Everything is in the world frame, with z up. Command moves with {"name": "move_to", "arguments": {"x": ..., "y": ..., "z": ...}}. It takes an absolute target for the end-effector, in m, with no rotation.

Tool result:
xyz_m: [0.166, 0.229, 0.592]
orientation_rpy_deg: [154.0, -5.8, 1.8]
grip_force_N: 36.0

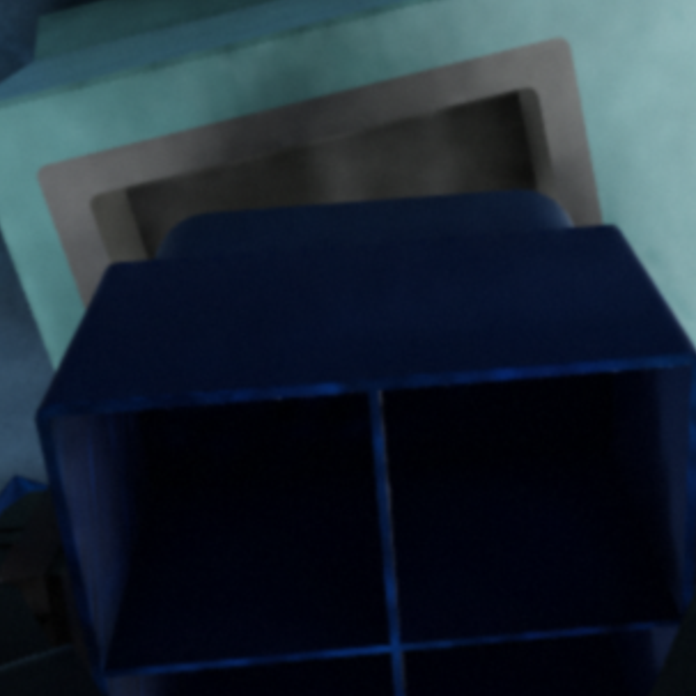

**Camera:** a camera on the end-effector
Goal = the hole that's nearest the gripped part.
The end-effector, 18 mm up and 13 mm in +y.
{"name": "move_to", "arguments": {"x": 0.166, "y": 0.242, "z": 0.610}}
